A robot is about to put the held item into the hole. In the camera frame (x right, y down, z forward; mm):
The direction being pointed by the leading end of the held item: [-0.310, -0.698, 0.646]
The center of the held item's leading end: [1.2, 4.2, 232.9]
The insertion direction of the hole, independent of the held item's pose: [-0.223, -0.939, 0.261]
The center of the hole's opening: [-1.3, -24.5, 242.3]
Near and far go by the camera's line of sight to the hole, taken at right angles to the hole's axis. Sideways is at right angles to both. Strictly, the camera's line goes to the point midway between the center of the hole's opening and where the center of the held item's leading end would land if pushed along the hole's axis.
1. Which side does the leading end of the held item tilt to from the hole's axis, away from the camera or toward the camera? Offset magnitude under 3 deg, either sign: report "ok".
away

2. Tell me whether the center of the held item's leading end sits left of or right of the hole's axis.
left

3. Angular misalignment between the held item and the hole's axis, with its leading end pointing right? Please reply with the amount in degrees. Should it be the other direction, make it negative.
-8
